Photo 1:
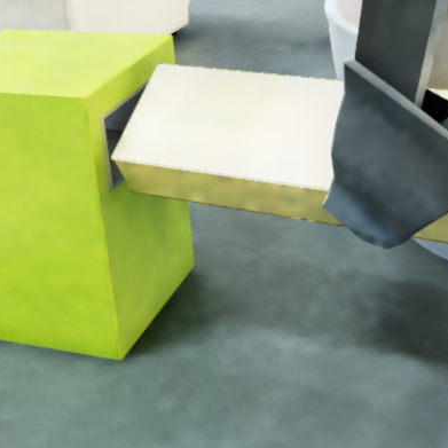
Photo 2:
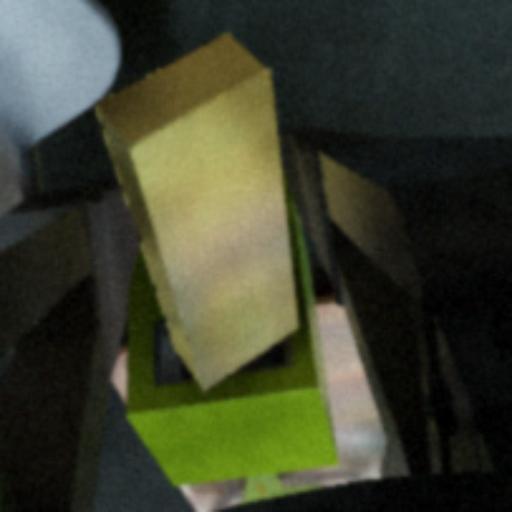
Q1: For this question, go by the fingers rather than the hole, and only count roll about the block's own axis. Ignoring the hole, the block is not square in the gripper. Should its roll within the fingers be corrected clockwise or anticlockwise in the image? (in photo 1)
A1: Clockwise

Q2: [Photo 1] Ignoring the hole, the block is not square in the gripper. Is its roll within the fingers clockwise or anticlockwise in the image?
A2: Anticlockwise

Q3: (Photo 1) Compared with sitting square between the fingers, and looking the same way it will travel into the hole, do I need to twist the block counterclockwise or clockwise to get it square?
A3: clockwise

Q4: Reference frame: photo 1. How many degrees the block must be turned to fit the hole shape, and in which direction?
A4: 30° clockwise

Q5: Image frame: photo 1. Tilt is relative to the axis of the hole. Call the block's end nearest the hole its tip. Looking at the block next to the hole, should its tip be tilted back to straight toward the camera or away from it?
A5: Its tip should be tilted back toward the camera.

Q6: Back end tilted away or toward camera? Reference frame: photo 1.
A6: toward

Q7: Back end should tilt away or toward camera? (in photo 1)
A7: away

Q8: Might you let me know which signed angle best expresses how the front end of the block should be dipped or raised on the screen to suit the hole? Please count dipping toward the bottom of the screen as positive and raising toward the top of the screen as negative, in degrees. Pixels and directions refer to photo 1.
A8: +3°

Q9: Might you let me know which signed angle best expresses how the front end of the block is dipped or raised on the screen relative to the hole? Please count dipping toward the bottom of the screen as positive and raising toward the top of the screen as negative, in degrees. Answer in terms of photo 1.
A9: -3°

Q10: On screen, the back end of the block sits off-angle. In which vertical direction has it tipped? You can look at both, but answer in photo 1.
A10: Down

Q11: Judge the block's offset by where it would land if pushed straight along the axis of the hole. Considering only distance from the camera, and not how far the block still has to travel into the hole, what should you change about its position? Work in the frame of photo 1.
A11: Move it farther from the camera
